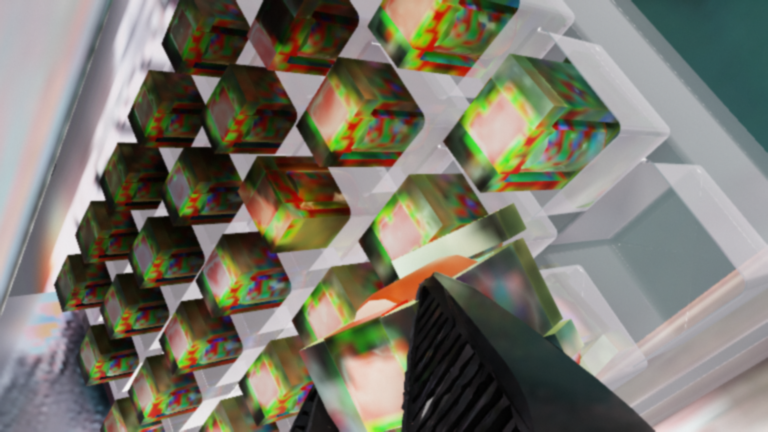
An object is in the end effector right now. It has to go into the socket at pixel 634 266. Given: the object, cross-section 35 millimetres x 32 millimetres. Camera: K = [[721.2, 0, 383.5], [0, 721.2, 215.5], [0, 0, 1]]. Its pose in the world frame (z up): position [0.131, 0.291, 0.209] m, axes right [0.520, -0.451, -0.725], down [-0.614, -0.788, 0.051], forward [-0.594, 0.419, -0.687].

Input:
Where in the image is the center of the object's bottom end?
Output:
[502, 288]
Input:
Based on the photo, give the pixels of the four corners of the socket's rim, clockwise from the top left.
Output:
[539, 248], [645, 153], [753, 288], [624, 375]
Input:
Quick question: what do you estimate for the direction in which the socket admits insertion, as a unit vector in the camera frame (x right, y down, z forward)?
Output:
[0.73, -0.05, 0.69]
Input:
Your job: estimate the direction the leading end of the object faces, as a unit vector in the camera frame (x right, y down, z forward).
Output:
[0.58, -0.24, 0.77]
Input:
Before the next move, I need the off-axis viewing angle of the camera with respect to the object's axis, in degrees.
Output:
33.8°
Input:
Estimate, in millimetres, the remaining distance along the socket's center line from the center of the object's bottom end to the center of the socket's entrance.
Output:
32 mm
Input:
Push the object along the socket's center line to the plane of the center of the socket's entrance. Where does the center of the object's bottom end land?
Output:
[573, 274]
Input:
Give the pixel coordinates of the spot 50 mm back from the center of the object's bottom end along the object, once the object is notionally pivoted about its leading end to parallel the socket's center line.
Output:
[343, 319]
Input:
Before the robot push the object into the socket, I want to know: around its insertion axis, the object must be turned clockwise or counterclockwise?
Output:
Counterclockwise
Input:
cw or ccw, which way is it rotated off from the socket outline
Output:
cw
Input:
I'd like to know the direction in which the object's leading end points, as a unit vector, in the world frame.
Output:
[-0.01, 0.25, -0.97]
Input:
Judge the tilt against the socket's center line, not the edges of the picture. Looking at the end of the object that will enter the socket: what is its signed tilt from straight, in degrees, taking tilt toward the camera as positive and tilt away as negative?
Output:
-6.6°
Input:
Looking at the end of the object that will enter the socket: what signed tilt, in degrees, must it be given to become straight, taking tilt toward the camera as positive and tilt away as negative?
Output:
6.6°
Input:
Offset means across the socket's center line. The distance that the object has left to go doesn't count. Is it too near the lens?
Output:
No
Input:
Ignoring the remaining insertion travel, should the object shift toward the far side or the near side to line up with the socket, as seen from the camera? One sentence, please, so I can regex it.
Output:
It should shift toward the near side.
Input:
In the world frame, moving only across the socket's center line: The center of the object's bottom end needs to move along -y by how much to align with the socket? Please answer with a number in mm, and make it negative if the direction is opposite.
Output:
8
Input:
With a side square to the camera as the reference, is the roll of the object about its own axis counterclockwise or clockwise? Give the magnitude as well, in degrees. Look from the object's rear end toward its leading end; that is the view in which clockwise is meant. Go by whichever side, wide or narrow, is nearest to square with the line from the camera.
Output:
clockwise, 11.5°
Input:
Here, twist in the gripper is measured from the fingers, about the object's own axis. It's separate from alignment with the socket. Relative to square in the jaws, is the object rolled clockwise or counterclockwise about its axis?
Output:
clockwise
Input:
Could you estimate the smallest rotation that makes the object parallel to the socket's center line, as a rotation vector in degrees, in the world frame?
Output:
[-15, -1, 0]
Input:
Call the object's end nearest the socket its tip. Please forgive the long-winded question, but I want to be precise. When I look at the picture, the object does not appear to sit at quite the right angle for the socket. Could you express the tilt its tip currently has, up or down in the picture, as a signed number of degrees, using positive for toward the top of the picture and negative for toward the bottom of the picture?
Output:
+13.0°
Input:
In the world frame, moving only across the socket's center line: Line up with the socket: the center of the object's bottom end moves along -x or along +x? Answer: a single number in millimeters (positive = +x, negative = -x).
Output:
16
